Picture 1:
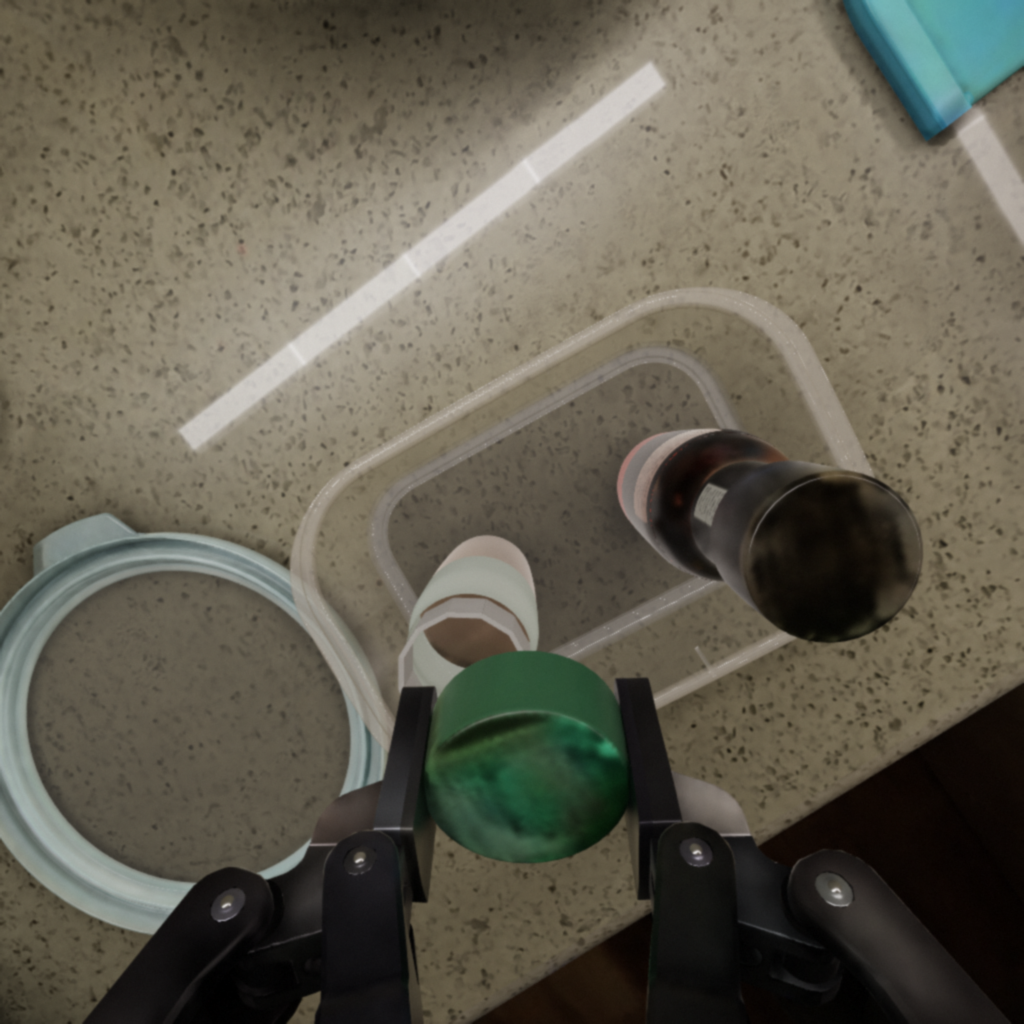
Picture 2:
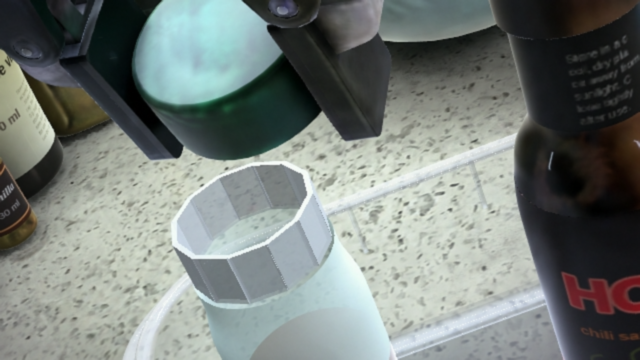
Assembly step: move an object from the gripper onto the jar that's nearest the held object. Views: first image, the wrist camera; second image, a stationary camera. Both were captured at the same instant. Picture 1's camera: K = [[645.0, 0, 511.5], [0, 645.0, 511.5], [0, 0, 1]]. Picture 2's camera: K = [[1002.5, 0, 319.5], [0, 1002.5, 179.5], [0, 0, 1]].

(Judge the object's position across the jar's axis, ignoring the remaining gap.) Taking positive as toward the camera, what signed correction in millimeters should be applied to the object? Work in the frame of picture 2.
-8.4 mm
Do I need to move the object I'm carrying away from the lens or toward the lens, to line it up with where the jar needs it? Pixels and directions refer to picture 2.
I need to move it away from the lens.
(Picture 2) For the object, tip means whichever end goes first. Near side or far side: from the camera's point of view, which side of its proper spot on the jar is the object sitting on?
Near side
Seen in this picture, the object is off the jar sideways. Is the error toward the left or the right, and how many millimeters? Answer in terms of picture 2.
Toward the right, 15.1 mm
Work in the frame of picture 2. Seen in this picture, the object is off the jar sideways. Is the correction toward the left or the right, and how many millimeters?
Toward the left, 15.1 mm
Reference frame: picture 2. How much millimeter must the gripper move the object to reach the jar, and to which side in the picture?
15.1 mm to the left
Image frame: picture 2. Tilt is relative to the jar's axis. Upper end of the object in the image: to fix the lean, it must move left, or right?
right
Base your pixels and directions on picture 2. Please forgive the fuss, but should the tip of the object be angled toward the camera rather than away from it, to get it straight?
Yes
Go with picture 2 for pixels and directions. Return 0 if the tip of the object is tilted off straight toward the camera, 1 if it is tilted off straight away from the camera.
1
